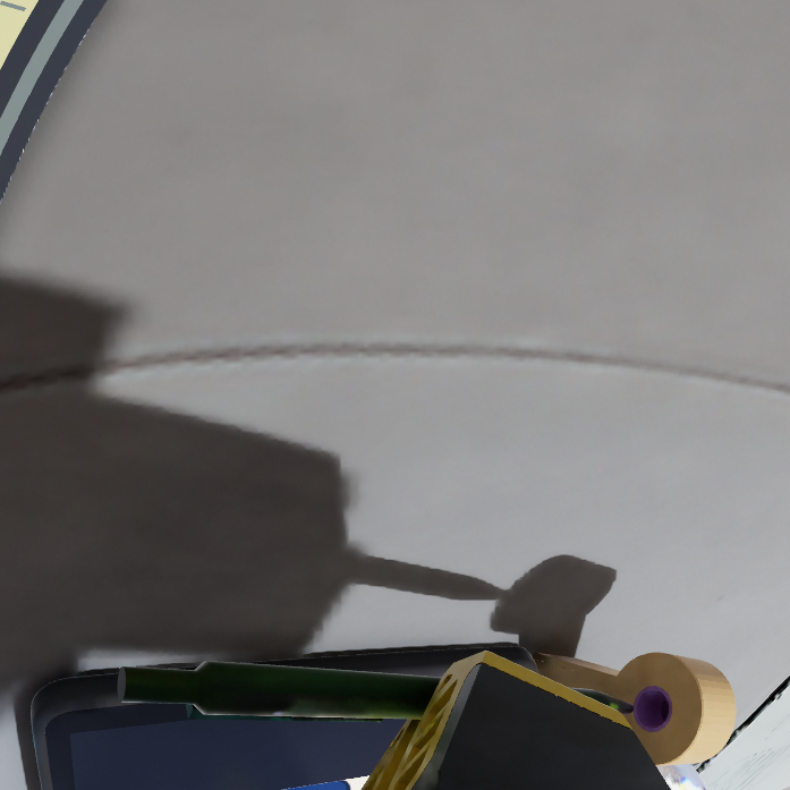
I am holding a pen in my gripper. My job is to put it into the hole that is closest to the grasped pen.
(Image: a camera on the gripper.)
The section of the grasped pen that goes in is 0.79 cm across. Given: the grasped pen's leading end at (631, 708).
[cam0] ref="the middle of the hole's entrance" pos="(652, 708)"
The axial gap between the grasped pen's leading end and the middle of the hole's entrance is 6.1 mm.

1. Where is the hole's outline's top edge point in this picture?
(653, 689)

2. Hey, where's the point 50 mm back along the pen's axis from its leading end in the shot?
(518, 702)

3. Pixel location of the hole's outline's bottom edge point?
(651, 728)

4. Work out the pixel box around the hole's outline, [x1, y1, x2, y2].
[636, 689, 668, 727]

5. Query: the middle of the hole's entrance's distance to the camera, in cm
21.8 cm

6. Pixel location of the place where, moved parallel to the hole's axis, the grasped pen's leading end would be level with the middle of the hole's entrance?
(642, 709)

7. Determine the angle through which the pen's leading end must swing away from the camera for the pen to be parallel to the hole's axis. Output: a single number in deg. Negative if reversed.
1

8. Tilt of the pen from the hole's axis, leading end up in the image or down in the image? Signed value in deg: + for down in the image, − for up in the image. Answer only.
0

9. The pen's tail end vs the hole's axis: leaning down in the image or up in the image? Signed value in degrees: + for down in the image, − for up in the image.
0

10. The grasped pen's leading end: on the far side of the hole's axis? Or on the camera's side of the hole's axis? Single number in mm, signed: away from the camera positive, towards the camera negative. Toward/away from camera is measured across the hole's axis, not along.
3.7

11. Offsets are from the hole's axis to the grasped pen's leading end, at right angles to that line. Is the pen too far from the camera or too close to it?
Too far from the camera, by 3.7 mm.
